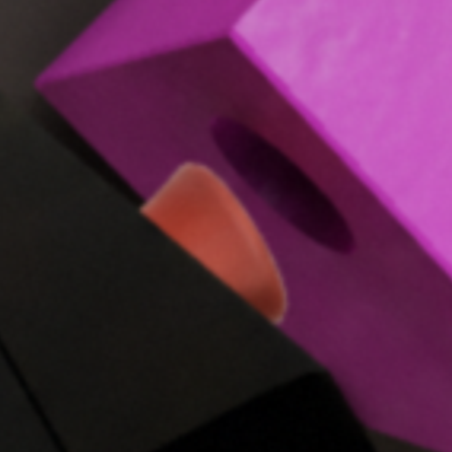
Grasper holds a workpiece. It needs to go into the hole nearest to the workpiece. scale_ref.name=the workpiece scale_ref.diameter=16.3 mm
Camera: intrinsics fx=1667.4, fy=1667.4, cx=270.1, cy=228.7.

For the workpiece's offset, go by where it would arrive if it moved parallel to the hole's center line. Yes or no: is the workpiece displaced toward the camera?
Yes
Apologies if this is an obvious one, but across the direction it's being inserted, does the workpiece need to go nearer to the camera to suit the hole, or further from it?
further
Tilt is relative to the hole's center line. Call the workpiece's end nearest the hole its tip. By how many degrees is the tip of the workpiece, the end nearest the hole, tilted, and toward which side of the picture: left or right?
16° to the right
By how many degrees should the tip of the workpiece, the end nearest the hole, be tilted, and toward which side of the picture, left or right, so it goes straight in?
16° to the left
